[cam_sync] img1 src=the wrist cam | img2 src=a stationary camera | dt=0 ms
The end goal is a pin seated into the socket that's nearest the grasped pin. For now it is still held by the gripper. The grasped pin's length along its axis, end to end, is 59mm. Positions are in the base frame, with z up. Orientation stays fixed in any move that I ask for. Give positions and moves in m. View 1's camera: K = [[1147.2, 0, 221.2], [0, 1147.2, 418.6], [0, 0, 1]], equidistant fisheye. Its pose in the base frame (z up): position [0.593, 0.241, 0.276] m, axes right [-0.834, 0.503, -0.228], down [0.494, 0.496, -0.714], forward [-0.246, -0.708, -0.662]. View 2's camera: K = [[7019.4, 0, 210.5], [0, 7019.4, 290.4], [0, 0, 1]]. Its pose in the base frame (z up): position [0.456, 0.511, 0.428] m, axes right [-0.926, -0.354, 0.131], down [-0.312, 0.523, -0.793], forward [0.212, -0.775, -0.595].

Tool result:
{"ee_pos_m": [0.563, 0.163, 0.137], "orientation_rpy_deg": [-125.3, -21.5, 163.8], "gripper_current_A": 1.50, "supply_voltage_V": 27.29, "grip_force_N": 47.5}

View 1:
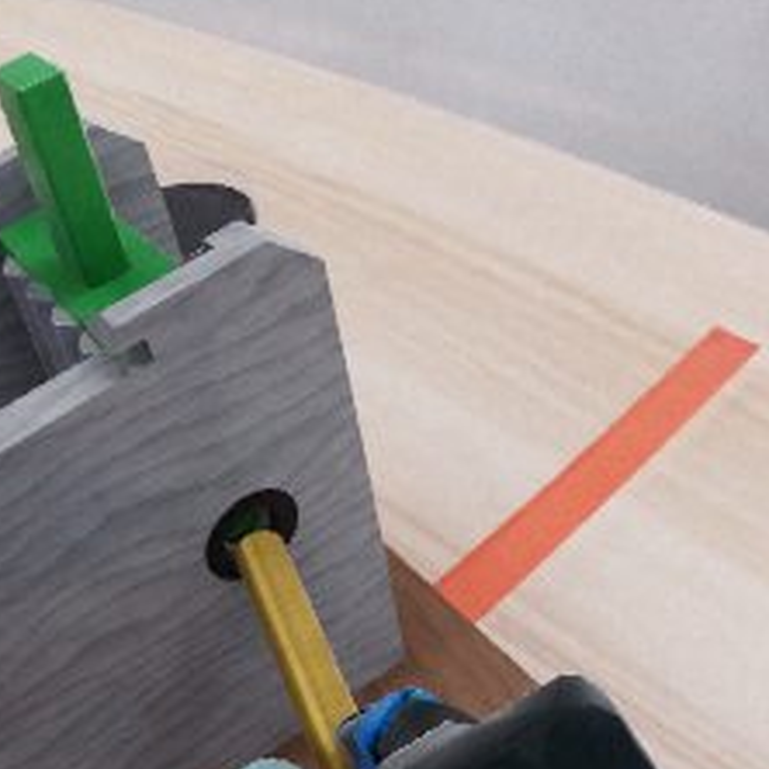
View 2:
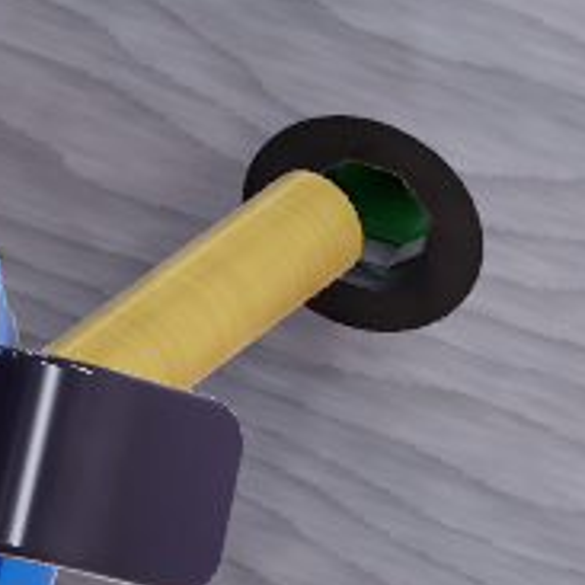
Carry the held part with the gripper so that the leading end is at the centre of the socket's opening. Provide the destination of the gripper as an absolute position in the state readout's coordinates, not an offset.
[0.561, 0.157, 0.134]
